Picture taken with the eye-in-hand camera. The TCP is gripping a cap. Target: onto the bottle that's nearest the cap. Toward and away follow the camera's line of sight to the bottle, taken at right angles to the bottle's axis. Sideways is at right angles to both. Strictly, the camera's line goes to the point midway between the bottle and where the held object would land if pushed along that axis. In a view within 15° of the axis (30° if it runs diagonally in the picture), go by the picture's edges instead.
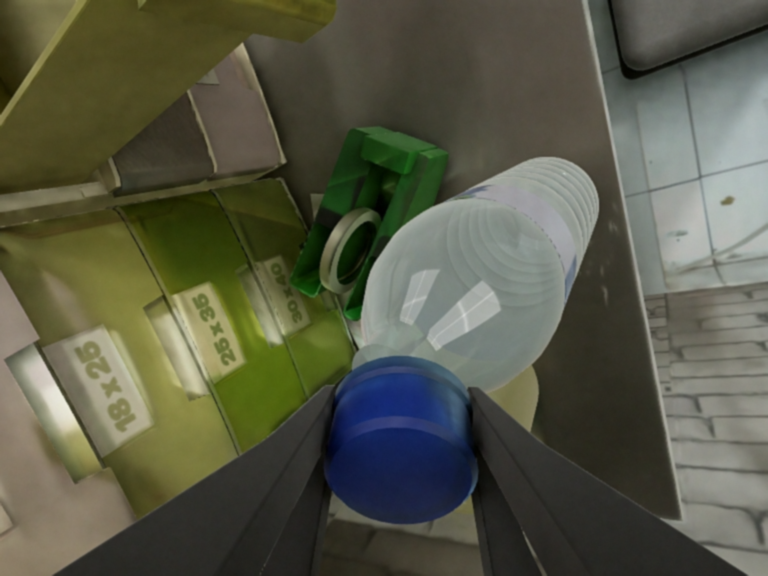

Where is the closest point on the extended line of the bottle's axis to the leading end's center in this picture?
[344, 423]
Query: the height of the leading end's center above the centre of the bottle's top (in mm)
24.0
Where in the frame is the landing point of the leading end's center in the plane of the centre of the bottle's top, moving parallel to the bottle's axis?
[437, 365]
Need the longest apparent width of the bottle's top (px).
80
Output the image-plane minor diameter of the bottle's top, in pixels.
57
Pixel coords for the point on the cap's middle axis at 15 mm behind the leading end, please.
[400, 460]
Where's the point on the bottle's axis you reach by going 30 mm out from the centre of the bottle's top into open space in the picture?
[332, 436]
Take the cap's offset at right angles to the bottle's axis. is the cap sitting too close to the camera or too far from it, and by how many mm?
too close to the camera, 19.0 mm
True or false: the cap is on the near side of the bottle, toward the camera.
True
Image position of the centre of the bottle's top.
[385, 379]
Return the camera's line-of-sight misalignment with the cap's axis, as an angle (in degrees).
44
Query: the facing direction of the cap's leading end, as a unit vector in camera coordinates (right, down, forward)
[0.06, -0.46, 0.88]
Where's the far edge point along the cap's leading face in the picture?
[370, 453]
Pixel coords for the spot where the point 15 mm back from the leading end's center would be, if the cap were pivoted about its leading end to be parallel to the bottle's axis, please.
[372, 450]
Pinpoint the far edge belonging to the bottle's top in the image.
[367, 401]
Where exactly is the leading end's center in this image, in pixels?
[401, 411]
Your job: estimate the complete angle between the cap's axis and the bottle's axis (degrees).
26
